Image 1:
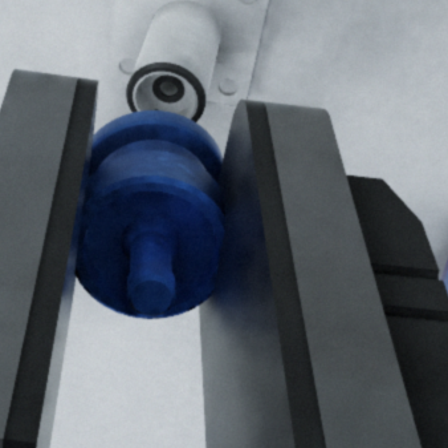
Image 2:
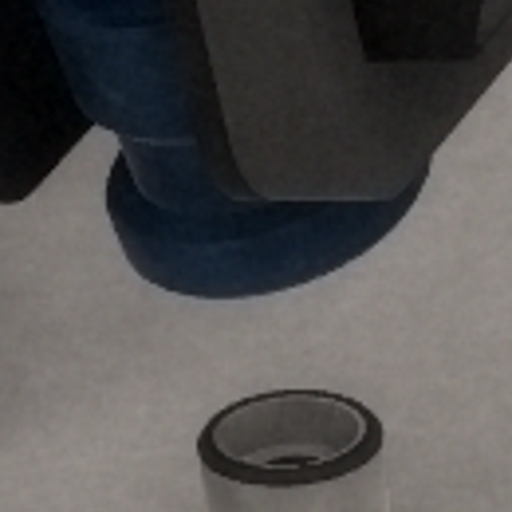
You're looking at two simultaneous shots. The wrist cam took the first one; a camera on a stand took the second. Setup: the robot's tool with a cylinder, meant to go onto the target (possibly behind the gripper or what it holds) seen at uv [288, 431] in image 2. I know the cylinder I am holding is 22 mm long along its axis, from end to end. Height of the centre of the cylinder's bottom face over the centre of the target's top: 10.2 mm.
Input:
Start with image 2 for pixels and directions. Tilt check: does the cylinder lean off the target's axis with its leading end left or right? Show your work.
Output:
Leading end at (280, 204)
10 mm back along its center line: (210, 30)
If it were straight, that would be at (261, 2)
The difference has a component of 53.0 px left
At about 22.75 px/mm, that's 53.0 / 22.75 = 2.3 mm
Its rear end leans asin(2.3 / 10) = 13° that way, so its leading end points right
Final answer: Right
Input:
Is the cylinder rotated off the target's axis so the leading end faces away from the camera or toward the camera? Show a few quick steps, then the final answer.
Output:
If it were straight, the cylinder would be seen about 63° from end-on
It's seen about 55° from end-on
Its rear end leans 63 - 55 = 8° toward the camera, so its leading end points away from the camera
Final answer: Away
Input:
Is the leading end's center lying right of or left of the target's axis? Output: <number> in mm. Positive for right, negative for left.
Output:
0.6
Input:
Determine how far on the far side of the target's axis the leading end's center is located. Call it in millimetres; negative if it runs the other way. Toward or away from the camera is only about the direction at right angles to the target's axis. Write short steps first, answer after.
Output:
Image 2: leading end at (280, 204), target at (288, 431)
Image 1: leading end at (150, 176), target at (165, 99)
Let g be the gap along the axis, d the offset away from image 2's camera, and s the offset to the right in image 2
s ≈ 0.6 mm
In image 2 it looks 10.1 mm out along the axis: 0.88 g + 0.48 d = 10.1
In image 1 it looks 0.8 mm across the axis (right is positive): 0.54 d - 0.84 s = 0.8
Solving: g = 10.2 mm, d = 2.4 mm
Final answer: 2.4
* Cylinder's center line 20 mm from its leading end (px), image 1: (151, 282)
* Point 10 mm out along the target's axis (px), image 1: (148, 154)
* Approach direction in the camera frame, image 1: [0.18, -0.60, 0.78]
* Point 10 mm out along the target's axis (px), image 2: (270, 233)
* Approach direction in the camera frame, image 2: [0.09, 0.88, 0.47]
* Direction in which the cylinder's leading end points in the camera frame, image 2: [0.32, 0.75, 0.58]
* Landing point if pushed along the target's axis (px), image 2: (298, 404)
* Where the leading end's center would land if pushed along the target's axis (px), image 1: (167, 119)
